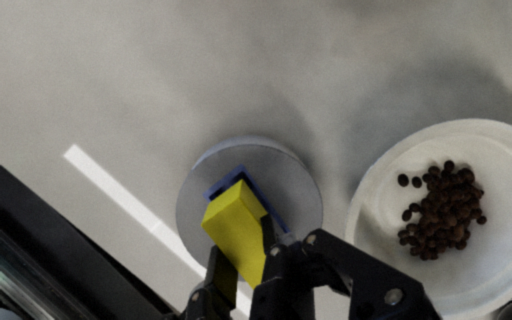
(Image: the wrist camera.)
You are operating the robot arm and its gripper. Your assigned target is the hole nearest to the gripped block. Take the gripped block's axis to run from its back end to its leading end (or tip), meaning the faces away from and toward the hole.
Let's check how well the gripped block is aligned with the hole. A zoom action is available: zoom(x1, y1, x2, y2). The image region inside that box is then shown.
zoom(180, 160, 340, 320)
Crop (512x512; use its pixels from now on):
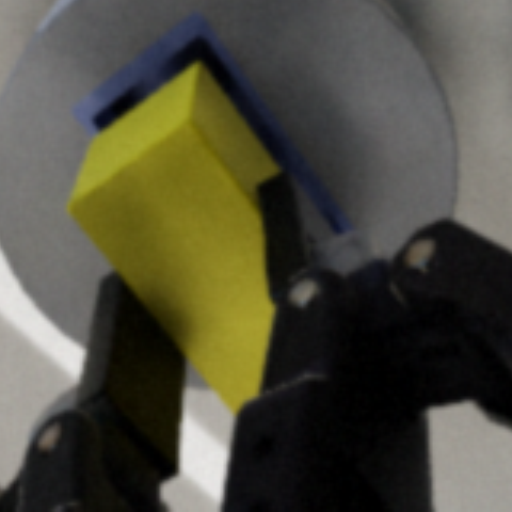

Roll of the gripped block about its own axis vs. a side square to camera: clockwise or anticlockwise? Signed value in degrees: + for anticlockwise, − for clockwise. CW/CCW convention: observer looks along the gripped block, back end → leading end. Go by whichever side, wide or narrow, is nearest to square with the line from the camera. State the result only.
35

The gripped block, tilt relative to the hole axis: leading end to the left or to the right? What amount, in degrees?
right, 1 degree

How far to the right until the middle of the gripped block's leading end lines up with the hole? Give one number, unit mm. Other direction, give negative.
0.2

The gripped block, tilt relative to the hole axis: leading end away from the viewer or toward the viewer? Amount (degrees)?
toward, 5 degrees

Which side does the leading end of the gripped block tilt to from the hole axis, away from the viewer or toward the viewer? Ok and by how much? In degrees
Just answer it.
toward, 5 degrees
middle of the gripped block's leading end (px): (223, 203)
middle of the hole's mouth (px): (224, 182)
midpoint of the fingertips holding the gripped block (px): (221, 256)
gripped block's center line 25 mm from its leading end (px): (222, 270)
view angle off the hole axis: 24 degrees
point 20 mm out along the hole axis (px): (225, 223)
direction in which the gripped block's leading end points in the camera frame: [-0.01, -0.31, 0.95]
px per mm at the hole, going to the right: 4.4
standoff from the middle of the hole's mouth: 10.4 mm
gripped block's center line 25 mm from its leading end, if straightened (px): (225, 260)
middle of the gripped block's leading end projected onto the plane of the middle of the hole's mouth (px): (223, 183)
